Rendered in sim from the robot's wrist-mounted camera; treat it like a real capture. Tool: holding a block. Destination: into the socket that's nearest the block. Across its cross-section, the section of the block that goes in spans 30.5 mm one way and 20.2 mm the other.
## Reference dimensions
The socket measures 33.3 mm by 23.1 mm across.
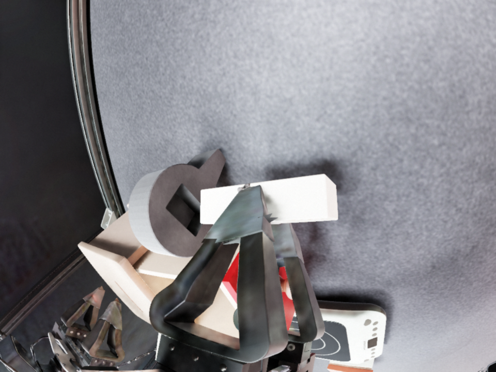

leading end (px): [215, 208]
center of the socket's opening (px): [188, 210]
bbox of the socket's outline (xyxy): [165, 182, 208, 237]
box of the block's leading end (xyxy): [199, 189, 229, 225]
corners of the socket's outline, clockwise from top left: [181, 182], [208, 212], [195, 237], [165, 207]
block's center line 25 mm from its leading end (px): [249, 206]
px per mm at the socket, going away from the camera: 1.1
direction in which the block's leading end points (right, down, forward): [-0.86, 0.11, 0.50]
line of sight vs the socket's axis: 40 degrees
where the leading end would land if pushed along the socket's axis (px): [189, 210]
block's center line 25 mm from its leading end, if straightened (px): [247, 206]
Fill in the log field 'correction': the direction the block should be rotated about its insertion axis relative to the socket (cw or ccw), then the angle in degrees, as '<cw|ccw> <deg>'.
cw 35
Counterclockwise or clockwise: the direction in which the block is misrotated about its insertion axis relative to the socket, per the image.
counterclockwise
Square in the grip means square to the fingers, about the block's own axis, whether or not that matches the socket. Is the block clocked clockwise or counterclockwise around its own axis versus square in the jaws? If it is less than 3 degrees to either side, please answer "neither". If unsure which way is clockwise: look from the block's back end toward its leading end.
counterclockwise
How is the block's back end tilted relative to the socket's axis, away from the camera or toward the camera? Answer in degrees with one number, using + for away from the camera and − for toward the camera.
6
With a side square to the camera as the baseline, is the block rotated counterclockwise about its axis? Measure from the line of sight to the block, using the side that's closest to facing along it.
no
